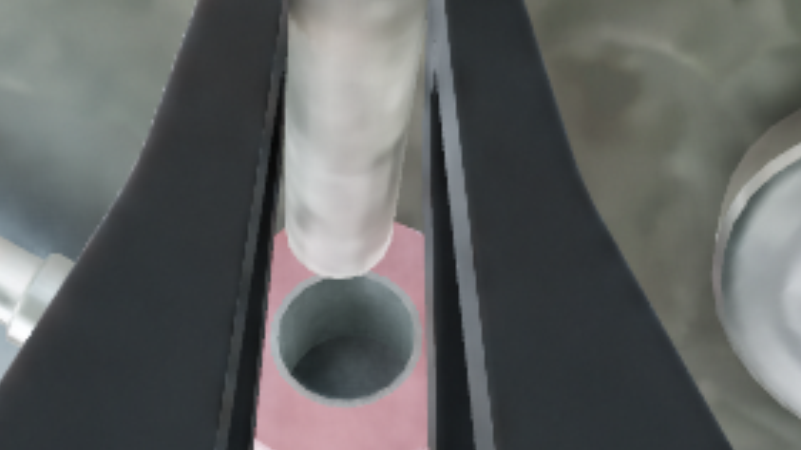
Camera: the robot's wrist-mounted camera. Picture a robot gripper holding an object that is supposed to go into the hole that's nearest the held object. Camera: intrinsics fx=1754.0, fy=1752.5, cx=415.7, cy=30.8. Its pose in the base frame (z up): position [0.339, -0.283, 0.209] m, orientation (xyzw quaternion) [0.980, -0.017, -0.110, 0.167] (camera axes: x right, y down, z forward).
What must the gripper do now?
Swing the object's rear end 3° to the left and 10° away from the viewer, pivoting on its leading end. Then slide it straight in.
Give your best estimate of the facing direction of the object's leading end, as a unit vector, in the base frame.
[-0.26, -0.69, -0.67]
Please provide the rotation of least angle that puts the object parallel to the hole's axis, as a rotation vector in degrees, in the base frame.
[-9, -1, 5]
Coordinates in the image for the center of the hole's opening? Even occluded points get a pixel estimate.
(346, 336)
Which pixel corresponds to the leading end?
(339, 231)
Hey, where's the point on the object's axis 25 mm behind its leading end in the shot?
(345, 153)
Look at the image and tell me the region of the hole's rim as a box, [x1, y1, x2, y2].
[278, 275, 414, 399]
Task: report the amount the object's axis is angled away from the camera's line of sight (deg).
19°
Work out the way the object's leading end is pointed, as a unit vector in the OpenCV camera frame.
[-0.07, 0.43, 0.90]
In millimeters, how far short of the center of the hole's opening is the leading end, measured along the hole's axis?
29 mm
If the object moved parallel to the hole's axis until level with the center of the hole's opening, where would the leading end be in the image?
(346, 338)
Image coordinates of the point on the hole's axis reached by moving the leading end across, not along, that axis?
(339, 229)
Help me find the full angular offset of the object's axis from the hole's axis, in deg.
10°
